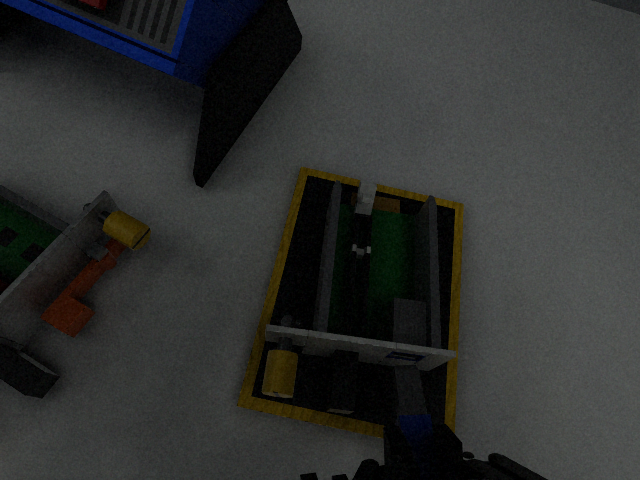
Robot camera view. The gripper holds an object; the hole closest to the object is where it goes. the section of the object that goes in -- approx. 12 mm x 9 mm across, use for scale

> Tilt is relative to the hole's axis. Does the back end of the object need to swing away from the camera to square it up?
Yes
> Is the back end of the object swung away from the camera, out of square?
No
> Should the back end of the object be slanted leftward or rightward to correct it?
It should be slanted leftward.
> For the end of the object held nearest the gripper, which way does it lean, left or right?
right
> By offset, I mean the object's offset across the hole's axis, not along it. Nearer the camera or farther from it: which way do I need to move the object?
Farther from it.
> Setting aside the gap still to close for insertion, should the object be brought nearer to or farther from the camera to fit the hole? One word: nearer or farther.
farther
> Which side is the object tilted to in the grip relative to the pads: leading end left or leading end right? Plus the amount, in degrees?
0 degrees
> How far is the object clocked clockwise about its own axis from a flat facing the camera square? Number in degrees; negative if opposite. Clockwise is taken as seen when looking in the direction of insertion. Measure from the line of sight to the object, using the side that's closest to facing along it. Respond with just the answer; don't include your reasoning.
+13
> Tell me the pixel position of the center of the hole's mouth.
(405, 356)
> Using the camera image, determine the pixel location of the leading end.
(404, 367)
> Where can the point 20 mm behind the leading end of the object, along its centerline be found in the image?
(411, 410)
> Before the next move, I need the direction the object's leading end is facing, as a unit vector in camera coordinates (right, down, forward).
[-0.03, -0.80, 0.59]
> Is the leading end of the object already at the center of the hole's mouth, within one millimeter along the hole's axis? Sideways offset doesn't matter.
No
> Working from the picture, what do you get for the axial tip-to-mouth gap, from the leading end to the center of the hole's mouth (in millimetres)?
6
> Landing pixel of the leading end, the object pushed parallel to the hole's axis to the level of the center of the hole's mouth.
(404, 355)
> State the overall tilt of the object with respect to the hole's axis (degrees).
11
